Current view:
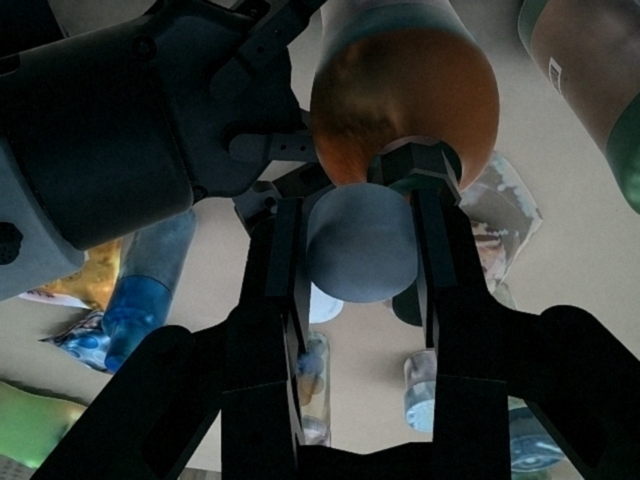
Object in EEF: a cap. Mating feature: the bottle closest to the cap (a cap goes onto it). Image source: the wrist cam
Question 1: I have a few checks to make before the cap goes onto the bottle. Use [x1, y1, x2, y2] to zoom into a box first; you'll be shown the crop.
[230, 130, 530, 430]
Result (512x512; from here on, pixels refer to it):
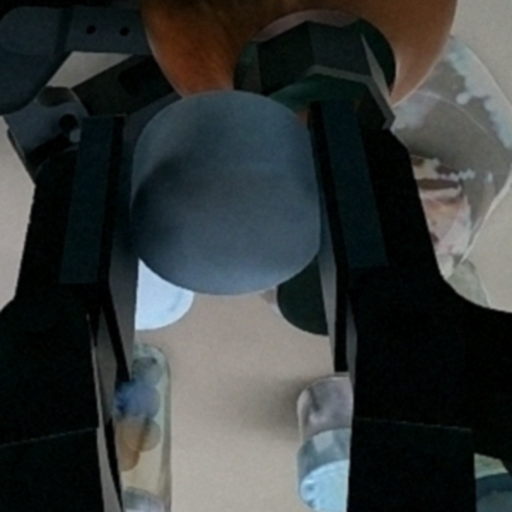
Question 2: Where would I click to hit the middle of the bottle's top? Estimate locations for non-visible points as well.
(319, 127)
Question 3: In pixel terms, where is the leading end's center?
(224, 159)
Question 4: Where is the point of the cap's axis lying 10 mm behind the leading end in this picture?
(225, 202)
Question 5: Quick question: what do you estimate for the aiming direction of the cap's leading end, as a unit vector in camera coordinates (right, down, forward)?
[0.03, -0.69, 0.72]
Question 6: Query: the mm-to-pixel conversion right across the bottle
6.2
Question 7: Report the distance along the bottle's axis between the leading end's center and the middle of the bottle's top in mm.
3.6 mm
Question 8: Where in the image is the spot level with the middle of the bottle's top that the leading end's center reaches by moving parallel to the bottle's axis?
(223, 145)
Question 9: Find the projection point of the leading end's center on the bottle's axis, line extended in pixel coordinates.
(322, 140)
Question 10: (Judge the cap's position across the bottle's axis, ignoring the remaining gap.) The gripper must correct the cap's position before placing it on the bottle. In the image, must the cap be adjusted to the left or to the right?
To the right
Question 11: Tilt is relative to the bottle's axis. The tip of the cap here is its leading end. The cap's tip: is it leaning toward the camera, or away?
toward
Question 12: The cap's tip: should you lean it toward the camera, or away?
away
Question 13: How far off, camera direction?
1.1 mm too far from the camera.
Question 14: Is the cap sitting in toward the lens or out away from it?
out
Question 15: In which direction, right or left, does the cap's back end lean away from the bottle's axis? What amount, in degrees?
1 deg left
